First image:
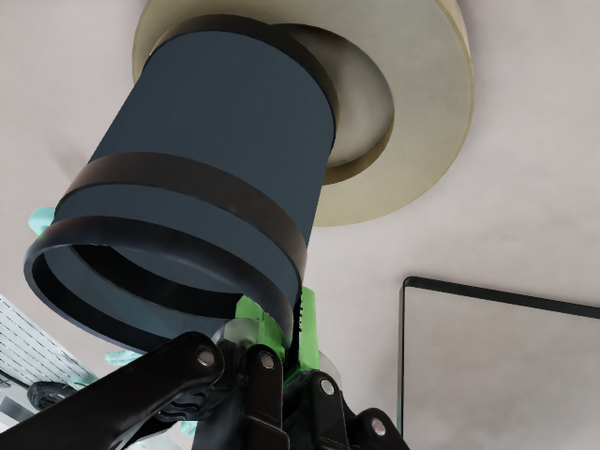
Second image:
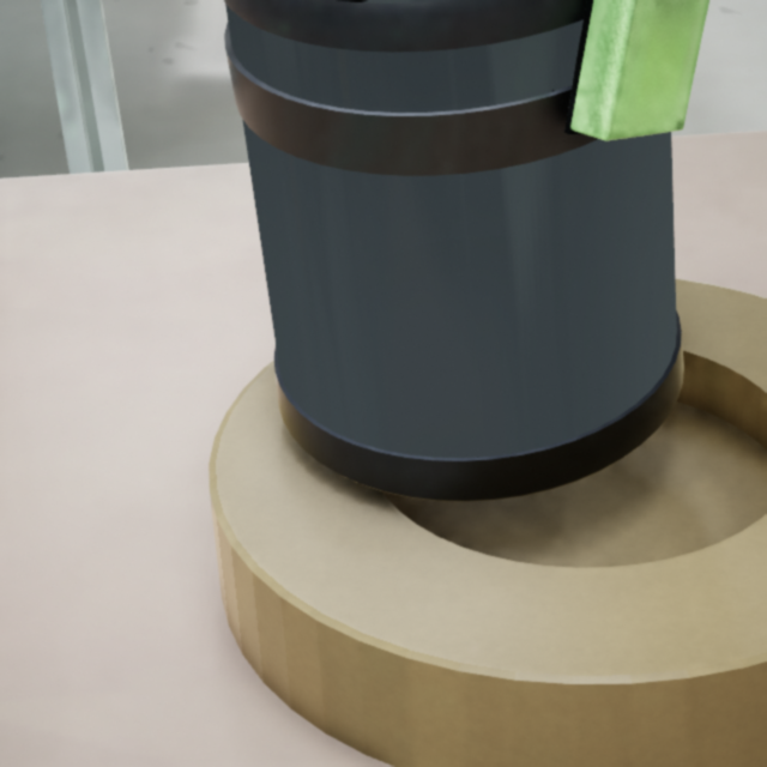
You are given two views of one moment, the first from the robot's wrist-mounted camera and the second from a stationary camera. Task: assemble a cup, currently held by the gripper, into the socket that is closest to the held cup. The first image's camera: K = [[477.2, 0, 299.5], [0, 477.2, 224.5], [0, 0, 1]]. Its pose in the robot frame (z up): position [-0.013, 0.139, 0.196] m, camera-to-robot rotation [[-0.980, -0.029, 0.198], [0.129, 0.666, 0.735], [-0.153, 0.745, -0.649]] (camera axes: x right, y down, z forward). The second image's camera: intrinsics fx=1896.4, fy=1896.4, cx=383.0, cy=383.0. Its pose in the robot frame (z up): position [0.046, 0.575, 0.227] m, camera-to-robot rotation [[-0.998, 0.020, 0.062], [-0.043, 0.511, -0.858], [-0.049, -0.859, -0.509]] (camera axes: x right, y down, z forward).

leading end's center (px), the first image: (243, 104)
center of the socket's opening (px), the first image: (296, 116)
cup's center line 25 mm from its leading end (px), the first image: (227, 146)
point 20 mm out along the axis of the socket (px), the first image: (289, 146)
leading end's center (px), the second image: (479, 378)
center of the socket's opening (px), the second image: (580, 440)
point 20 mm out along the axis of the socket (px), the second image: (581, 352)
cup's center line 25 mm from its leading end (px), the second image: (470, 271)
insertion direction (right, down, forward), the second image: [0.05, 0.86, 0.51]
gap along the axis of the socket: 8 mm
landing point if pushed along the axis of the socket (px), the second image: (480, 410)
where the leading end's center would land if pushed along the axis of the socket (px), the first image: (247, 94)

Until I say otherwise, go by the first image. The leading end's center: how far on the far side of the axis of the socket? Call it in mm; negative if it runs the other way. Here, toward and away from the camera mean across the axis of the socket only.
-3

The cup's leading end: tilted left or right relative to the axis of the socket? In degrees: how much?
1° right

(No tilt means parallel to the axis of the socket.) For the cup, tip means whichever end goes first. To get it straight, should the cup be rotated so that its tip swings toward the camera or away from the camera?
Away from the camera

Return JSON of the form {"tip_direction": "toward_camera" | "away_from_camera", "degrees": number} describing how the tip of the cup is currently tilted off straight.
{"tip_direction": "toward_camera", "degrees": 5}
